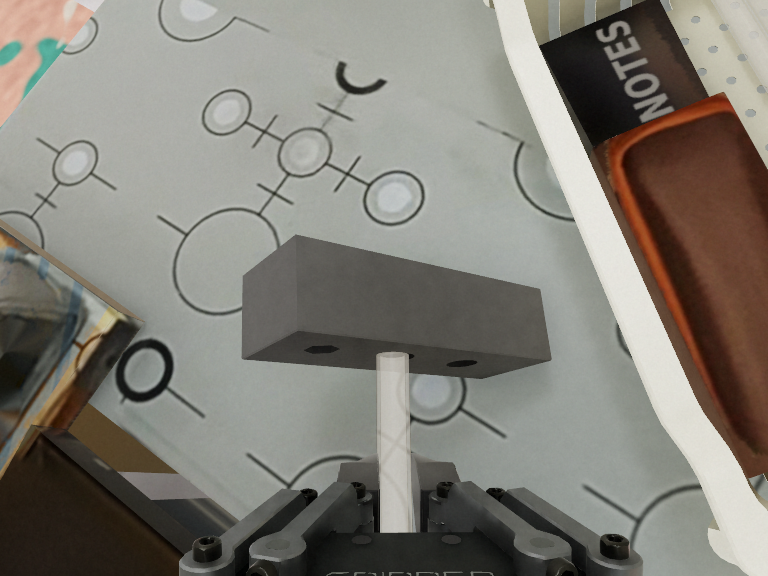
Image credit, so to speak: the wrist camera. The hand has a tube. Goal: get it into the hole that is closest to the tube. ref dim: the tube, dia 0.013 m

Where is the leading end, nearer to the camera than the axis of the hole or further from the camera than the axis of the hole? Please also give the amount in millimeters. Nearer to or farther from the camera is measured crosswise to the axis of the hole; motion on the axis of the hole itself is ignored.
nearer, 6.6 mm

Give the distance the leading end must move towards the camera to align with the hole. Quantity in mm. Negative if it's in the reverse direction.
-6.6

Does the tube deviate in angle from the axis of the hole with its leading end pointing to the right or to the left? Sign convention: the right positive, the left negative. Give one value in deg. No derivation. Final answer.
+3

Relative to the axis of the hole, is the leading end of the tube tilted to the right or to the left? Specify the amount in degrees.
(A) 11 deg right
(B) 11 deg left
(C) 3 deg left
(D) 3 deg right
D

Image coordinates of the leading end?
(392, 355)

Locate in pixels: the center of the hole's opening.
(397, 357)

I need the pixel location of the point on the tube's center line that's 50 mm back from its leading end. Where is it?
(394, 487)

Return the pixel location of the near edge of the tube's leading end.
(392, 351)

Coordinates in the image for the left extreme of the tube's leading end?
(376, 355)

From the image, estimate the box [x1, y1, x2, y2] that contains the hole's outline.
[381, 353, 414, 361]

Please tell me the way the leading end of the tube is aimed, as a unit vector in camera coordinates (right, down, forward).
[-0.01, -0.95, 0.32]

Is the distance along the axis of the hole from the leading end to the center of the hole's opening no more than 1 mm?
yes

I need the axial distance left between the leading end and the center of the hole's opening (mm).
0.5 mm

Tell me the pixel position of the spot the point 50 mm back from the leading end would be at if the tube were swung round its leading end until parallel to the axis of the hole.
(401, 487)

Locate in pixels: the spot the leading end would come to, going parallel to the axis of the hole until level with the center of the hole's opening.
(392, 354)
